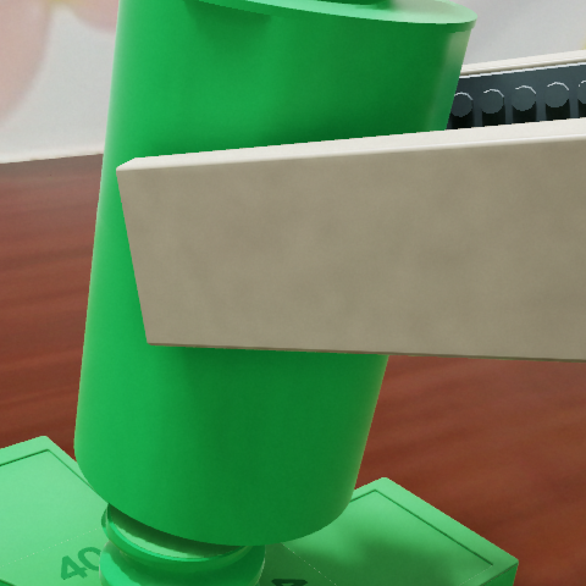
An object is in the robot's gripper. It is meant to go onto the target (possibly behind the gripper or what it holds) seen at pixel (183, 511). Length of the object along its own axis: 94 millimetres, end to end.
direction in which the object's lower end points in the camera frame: [-0.13, 0.89, 0.44]
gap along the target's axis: 2.9 mm
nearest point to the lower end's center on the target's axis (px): [184, 493]
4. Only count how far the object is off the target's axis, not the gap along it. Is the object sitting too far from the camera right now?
Yes
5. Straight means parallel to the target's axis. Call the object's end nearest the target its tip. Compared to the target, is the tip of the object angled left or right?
Left.
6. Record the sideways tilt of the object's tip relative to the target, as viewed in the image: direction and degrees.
Left, 4°
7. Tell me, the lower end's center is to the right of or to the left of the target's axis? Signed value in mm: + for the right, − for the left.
+3.9
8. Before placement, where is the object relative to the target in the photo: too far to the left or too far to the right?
It's too far to the right.
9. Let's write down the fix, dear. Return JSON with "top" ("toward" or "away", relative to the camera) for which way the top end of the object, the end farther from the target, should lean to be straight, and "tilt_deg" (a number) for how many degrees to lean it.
{"top": "away", "tilt_deg": 2}
